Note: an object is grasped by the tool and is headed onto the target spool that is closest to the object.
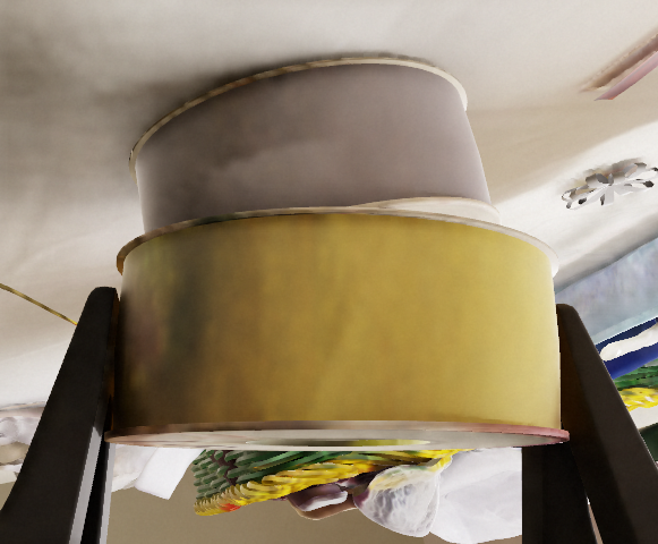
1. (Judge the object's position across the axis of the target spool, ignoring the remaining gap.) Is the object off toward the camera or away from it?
toward
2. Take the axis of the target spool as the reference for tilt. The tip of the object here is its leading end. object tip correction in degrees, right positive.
-13.1
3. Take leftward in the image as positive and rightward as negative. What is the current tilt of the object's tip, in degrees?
-13.1°
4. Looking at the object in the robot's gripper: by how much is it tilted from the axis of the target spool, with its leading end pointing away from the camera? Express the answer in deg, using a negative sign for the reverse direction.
1.2
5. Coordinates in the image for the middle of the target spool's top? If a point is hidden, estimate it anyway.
(330, 267)
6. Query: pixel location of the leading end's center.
(339, 273)
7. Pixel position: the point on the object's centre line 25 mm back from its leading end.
(338, 432)
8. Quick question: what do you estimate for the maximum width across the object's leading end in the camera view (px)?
442 px
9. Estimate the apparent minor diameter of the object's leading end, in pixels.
107 px
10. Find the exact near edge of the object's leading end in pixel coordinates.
(325, 206)
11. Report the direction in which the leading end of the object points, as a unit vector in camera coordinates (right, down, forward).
[0.00, -0.97, 0.24]
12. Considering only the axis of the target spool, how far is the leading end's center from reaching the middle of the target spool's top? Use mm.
8 mm
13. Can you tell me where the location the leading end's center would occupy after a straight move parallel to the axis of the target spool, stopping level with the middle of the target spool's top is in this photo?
(327, 224)
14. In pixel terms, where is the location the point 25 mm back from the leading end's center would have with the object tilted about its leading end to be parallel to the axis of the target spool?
(375, 428)
